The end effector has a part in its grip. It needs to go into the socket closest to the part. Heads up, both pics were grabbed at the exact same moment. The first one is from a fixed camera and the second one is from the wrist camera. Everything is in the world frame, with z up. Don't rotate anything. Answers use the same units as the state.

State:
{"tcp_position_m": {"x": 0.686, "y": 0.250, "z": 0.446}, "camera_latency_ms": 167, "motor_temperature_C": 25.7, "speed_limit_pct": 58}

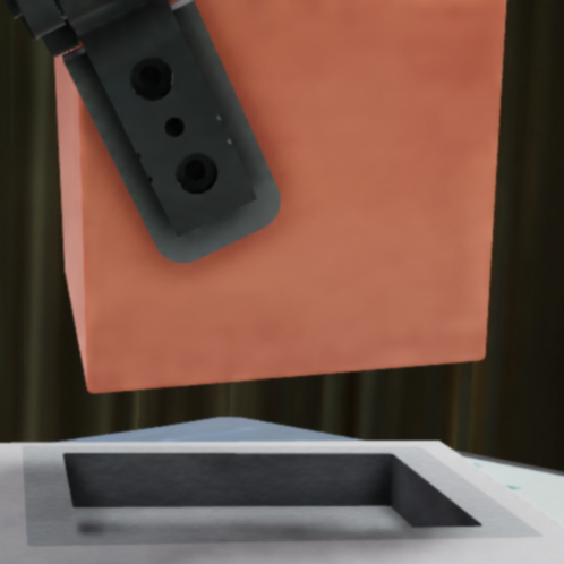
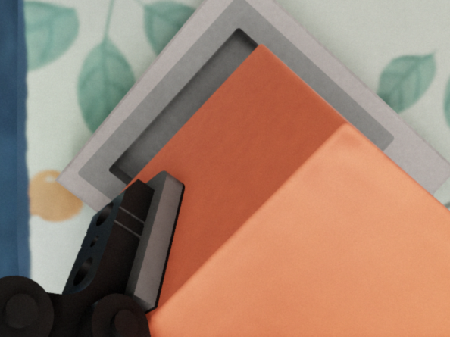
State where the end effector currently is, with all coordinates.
{"x": 0.686, "y": 0.250, "z": 0.446}
